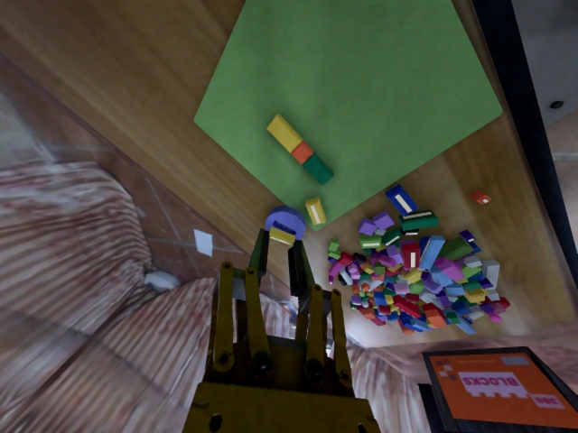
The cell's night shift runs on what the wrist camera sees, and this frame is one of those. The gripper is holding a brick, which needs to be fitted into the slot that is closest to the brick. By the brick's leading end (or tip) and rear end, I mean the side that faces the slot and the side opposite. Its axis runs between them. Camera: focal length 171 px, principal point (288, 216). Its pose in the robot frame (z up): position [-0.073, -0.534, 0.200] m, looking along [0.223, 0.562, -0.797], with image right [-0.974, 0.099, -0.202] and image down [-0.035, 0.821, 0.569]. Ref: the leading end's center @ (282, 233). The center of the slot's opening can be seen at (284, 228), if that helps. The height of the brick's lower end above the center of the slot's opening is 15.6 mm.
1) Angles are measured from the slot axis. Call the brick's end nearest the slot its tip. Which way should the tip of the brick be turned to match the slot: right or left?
Right
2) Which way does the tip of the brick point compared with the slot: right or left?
Left
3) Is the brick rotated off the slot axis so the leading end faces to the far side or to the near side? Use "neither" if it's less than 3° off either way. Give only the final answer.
Near side
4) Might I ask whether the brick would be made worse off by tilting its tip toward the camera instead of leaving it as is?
Yes
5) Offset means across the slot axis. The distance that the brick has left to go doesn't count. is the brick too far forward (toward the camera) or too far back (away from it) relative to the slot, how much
too far forward, 5 mm
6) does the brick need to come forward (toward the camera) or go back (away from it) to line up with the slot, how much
back, 5 mm
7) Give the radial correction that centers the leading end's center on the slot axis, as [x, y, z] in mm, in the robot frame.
[1.3, 5.2, 0.0]
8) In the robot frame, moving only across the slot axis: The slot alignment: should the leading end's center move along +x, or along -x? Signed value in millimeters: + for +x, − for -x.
1
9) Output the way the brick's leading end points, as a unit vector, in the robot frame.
[0.10, -0.17, -0.98]
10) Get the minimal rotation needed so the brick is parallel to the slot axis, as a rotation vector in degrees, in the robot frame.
[10, 6, 0]
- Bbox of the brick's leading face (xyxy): [269, 226, 295, 239]
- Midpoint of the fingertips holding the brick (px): (279, 241)
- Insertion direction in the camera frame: [0.20, -0.57, 0.80]
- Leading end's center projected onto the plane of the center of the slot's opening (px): (284, 225)
